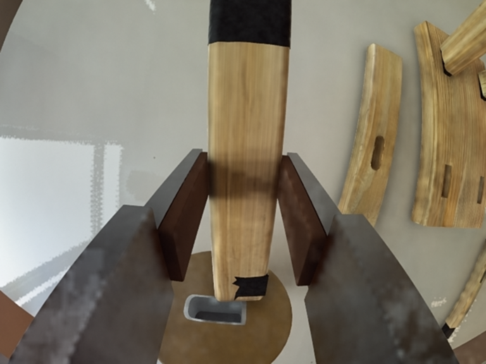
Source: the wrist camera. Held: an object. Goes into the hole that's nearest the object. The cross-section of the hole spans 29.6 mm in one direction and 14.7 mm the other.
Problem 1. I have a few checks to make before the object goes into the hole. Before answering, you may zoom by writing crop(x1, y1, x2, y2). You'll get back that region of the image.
crop(60, 94, 330, 364)
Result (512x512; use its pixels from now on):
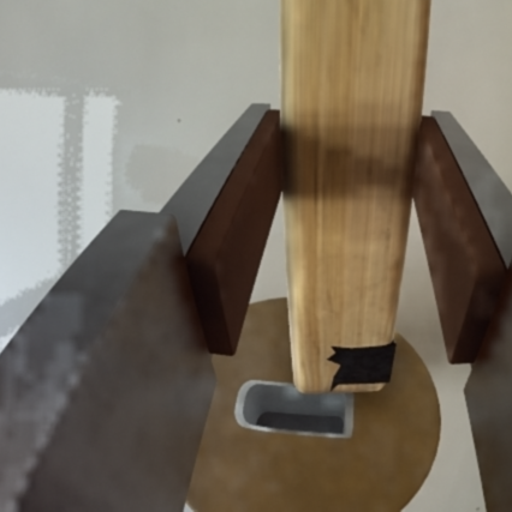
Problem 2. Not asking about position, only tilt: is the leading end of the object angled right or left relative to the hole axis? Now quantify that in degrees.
1° left
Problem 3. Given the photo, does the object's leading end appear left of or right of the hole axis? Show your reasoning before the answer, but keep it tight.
Leading end at (339, 380), hole at (294, 407)
Gap along the axis ≈ 7.4 mm
Pushed straight in, it lands at (339, 390)
Its miss has a component of 46.5 px right
Scale that way ≈ 3.42 px/mm
Offset = 46.5 / 3.42 = 13.6 mm
Answer: right
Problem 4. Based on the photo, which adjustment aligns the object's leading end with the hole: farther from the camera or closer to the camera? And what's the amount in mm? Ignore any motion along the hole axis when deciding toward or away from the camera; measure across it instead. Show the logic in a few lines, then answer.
Leading end at (339, 380), hole at (294, 407)
Gap along the axis ≈ 7.4 mm
Pushed straight in, it lands at (339, 390)
Its miss has a component of 14.8 px farther from the camera
Scale that way ≈ 2.98 px/mm
Offset = 14.8 / 2.98 = 5.0 mm
Answer: 5.0 mm closer
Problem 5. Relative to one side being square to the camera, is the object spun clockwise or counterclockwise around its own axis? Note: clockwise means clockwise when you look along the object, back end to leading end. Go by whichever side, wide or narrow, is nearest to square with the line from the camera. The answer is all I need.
counterclockwise
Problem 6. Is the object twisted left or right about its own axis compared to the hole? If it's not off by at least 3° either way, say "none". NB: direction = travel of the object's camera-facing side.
right
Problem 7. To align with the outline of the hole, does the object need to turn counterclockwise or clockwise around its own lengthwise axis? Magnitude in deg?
7° clockwise
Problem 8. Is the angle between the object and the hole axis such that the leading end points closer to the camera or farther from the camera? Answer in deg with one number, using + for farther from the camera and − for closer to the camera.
-11
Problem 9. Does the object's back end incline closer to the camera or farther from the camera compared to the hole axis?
farther
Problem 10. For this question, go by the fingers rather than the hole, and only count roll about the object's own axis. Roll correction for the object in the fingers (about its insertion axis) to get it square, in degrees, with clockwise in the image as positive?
6°
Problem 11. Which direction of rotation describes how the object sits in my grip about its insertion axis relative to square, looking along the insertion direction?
Counterclockwise
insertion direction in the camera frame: [-0.03, 0.82, 0.57]
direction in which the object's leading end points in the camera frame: [-0.04, 0.91, 0.41]
